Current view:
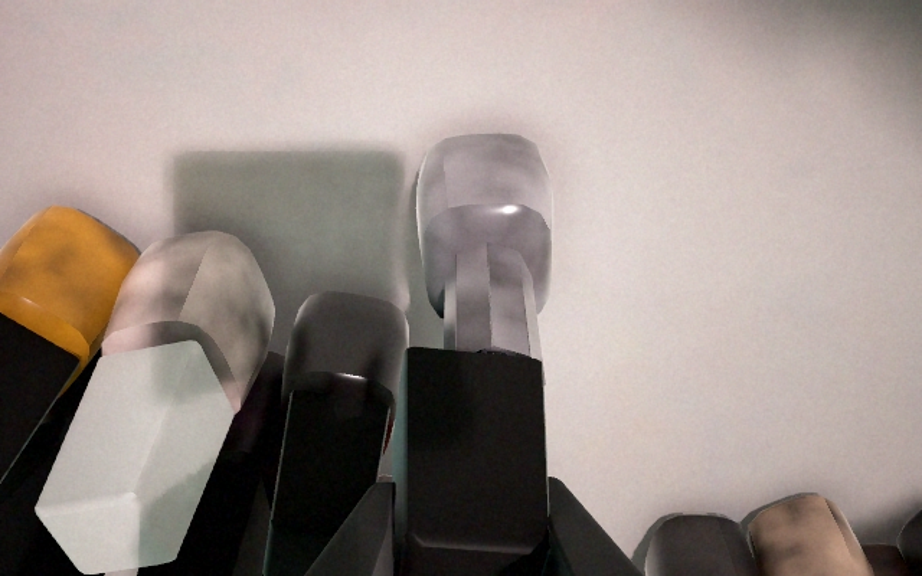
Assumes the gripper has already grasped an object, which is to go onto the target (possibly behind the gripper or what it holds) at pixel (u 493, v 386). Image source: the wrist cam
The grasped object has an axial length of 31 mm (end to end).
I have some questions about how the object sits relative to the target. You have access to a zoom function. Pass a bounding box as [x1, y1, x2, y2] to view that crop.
[290, 246, 620, 576]
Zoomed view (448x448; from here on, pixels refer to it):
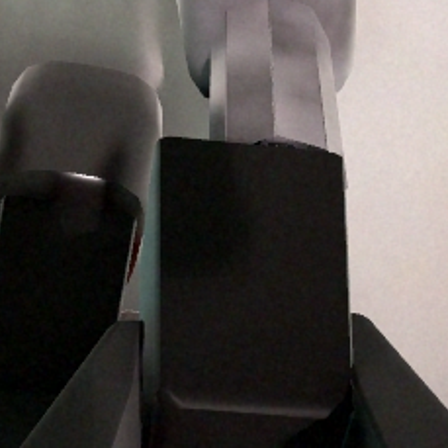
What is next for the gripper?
Shift the object 4.2 mm right. Then slide it straight on.
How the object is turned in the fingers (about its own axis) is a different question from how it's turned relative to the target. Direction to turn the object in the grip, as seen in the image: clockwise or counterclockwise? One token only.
counterclockwise
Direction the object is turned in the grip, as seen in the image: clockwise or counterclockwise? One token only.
clockwise
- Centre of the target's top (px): (277, 189)
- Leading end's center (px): (239, 215)
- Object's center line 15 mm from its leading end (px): (241, 322)
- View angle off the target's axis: 41 deg
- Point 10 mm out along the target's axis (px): (281, 255)
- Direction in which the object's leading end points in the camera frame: [-0.01, -0.57, 0.82]
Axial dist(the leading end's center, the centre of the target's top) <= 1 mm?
No
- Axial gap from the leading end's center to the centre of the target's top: 4.0 mm
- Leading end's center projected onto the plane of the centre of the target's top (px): (238, 190)
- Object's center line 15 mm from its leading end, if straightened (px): (240, 322)
